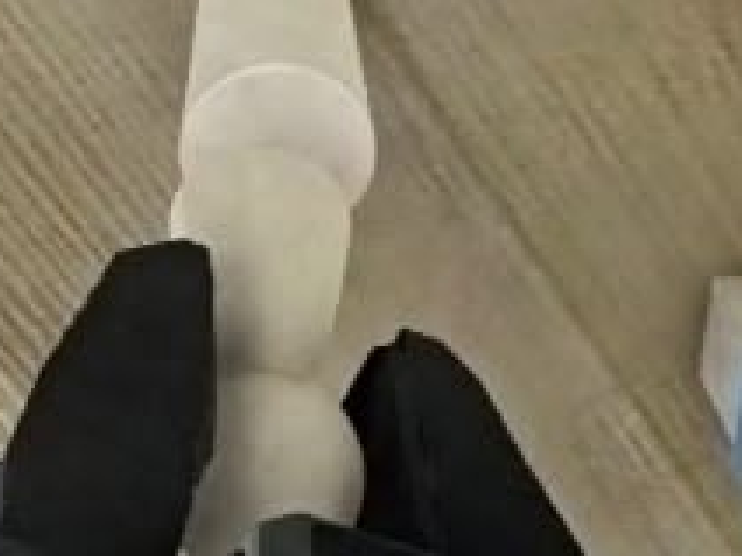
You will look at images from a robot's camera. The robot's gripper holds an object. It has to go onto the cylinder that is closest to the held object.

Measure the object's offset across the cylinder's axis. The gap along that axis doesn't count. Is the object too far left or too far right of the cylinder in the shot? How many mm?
Left, 2.5 mm

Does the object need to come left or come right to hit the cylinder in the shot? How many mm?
Right, 2.5 mm
